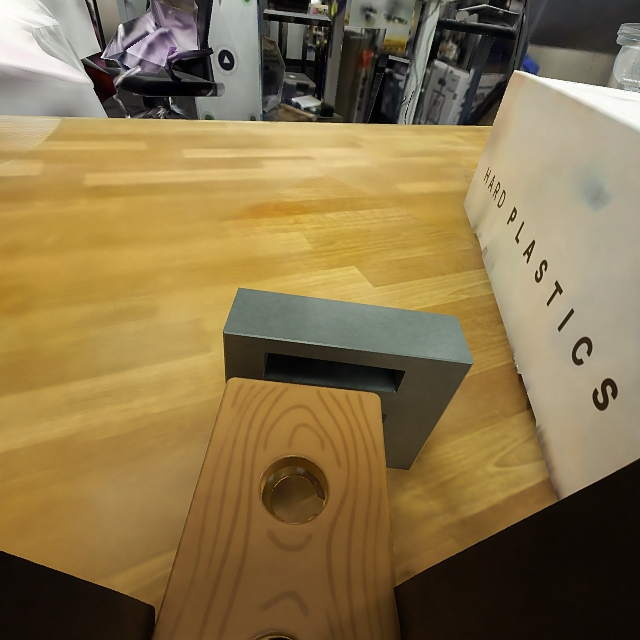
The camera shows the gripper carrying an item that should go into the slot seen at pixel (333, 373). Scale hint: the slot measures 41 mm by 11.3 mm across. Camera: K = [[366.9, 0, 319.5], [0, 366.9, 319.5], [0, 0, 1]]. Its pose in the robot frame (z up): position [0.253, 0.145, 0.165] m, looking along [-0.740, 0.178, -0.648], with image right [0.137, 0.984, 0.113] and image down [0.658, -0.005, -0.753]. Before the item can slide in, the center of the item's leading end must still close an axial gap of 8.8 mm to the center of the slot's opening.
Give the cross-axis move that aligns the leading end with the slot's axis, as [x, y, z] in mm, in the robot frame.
[1.5, 8.2, -1.5]

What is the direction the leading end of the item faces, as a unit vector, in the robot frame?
[-0.98, 0.18, 0.06]

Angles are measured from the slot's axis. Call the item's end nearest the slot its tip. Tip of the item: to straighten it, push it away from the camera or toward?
Away

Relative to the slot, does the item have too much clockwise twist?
No.

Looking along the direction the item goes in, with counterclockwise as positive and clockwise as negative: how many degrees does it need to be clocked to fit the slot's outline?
-3°

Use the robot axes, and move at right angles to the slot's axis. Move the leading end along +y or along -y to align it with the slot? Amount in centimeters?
0.82 cm +y

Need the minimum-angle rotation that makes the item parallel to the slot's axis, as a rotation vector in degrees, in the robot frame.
[-1, -3, 0]

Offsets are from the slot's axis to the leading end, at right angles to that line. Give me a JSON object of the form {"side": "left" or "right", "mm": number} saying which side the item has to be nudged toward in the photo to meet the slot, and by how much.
{"side": "right", "mm": 8.2}

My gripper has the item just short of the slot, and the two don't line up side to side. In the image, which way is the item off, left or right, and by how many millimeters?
Left, 8.2 mm

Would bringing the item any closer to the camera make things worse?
Yes

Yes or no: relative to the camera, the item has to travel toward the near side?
No

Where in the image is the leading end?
[303, 391]

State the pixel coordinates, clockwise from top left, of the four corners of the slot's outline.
[264, 352], [406, 369], [396, 393], [263, 378]

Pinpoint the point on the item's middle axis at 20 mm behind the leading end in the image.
[295, 462]

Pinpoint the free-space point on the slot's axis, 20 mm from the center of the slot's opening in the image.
[332, 433]

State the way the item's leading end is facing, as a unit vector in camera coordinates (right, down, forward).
[0.05, -0.69, 0.72]

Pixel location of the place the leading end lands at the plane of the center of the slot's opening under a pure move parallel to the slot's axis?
[305, 367]
